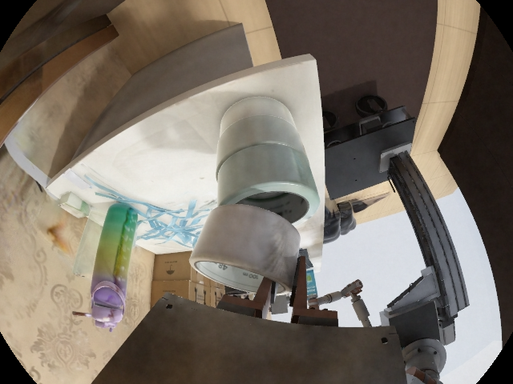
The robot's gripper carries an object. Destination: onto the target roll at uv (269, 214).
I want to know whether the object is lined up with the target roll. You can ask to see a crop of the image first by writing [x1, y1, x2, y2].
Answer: [70, 90, 350, 370]
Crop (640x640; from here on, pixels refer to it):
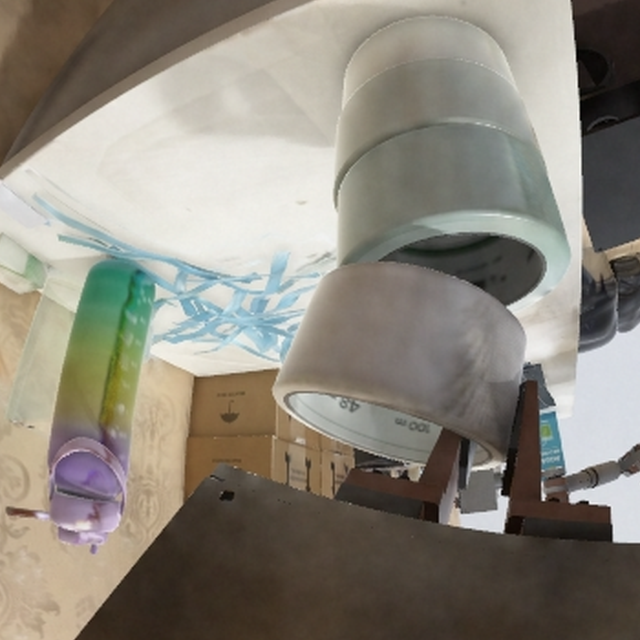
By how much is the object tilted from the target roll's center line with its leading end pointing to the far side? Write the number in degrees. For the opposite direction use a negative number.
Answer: 7
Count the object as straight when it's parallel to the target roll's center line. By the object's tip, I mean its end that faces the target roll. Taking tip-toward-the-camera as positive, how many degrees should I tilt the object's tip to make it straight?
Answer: 7 degrees
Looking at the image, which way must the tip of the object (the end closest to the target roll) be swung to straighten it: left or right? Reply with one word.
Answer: left
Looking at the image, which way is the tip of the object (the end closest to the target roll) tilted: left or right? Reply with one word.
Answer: right
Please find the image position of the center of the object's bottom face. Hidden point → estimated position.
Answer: (418, 326)
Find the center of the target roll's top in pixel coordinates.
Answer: (455, 284)
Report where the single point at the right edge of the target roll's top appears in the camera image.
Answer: (570, 269)
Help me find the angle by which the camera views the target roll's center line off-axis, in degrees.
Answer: 63 degrees
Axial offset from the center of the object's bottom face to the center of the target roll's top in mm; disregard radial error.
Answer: 19.8 mm
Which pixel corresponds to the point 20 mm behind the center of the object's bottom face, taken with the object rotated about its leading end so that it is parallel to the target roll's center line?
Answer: (422, 372)
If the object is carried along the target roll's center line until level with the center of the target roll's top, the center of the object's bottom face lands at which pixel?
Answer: (414, 285)
